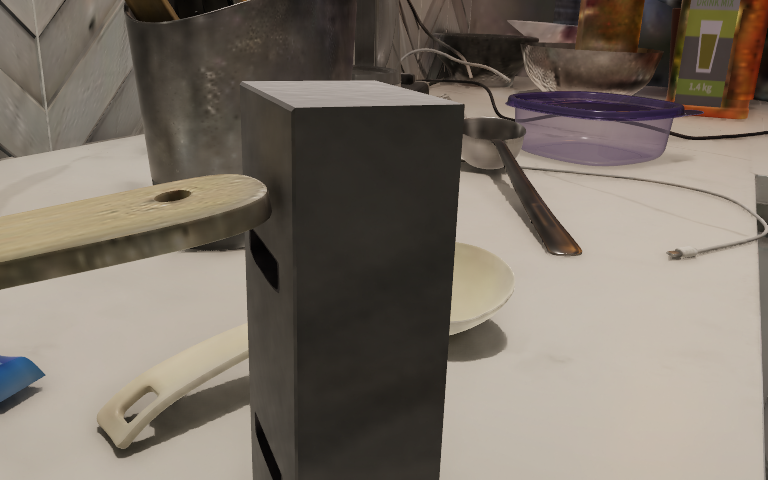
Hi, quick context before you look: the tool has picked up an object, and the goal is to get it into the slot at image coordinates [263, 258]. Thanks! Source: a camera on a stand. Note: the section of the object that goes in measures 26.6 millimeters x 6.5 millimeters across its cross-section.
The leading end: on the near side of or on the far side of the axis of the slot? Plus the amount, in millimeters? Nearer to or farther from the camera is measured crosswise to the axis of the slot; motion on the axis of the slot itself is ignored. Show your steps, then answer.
Leading end at (265, 194), slot at (263, 258)
Gap along the axis ≈ 1.6 mm
Pushed straight in, it lands at (273, 194)
Its miss has a component of 15.8 px to the near side
Scale that way ≈ 0.98 px/mm
Offset = 15.8 / 0.98 = 16.1 mm
Final answer: near side, 16.1 mm
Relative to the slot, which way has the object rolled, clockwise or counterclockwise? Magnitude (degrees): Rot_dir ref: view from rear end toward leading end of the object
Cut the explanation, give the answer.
clockwise, 2 degrees
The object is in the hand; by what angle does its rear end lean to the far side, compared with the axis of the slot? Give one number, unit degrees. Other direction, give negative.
-1
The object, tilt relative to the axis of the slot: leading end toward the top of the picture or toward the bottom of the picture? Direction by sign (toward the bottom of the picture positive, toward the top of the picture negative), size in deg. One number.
-9
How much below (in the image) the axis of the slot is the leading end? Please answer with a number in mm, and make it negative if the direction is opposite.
-13.9
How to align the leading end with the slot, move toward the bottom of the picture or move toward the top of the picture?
down
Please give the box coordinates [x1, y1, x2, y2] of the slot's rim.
[250, 228, 277, 288]
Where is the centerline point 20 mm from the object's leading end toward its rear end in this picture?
(168, 216)
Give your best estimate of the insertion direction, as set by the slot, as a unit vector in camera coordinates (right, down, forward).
[0.92, -0.09, 0.37]
